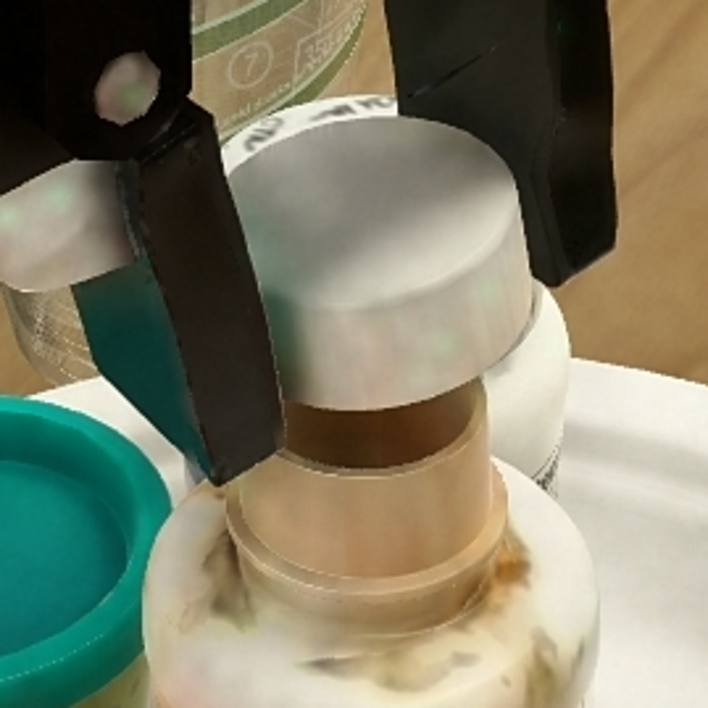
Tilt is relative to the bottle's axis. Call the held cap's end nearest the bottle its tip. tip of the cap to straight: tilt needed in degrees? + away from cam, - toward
-5°

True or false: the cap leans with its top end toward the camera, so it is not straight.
True

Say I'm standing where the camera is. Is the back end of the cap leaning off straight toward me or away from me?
Toward

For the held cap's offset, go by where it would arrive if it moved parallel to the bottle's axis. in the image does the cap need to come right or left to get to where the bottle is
left

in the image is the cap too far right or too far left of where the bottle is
too far right

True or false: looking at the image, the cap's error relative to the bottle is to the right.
True

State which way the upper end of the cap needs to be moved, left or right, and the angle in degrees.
Right, 7 degrees

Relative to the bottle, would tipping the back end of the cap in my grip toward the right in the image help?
Yes

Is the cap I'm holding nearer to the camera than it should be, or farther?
It's farther than it should be.
